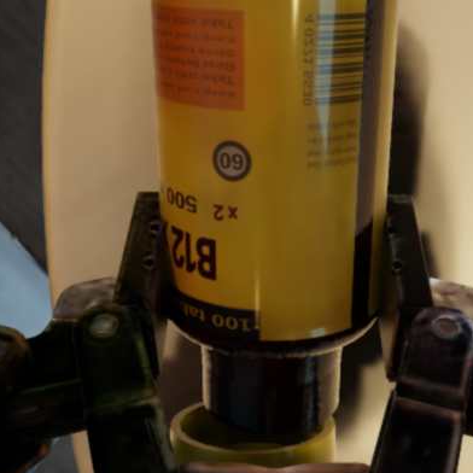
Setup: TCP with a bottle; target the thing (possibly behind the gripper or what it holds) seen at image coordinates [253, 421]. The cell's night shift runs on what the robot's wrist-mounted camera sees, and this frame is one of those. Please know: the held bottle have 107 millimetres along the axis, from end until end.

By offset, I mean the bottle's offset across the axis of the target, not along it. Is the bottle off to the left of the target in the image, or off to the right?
It's off to the right.

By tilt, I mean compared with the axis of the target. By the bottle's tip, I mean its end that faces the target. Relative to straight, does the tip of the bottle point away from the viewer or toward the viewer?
away

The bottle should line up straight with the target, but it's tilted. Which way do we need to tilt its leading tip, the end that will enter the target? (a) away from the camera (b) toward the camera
b

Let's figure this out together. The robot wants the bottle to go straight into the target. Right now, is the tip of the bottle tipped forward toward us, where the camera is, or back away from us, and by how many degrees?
Back away from us, 13 degrees.
